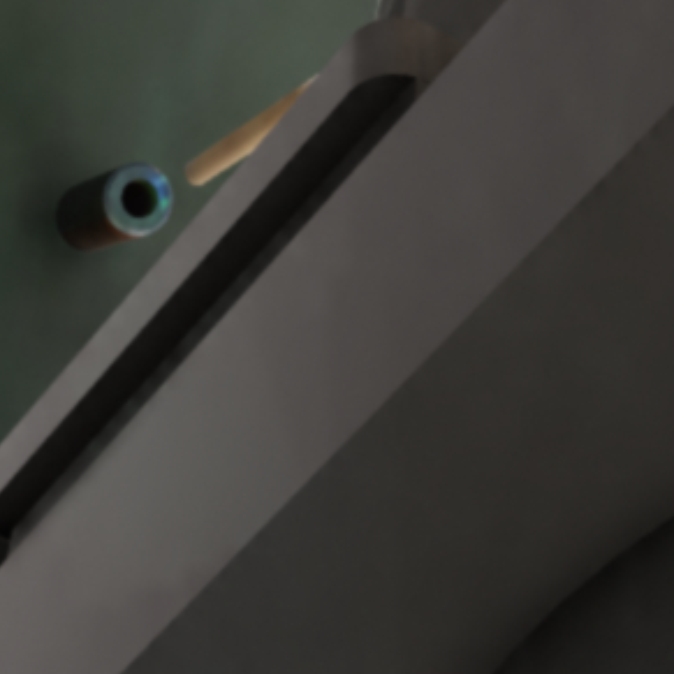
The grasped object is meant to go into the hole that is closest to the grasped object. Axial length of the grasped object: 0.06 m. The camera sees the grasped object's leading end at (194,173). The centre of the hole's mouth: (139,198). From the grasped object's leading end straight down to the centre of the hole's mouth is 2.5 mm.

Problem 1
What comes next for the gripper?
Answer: Tilt the grasped object's back end 7° down in the image and 9° toward the camera, pivoting on its leading end. Shift the grasped object 4.6 mm toward the camera. Then push it straight in.
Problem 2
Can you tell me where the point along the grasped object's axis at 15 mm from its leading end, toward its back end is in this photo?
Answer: (273,121)
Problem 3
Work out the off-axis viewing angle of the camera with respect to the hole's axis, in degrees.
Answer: 20°
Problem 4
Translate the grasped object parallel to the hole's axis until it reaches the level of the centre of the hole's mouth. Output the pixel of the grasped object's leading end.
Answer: (185,177)
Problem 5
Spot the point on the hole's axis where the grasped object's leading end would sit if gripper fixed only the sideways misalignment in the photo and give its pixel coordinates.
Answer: (149,195)
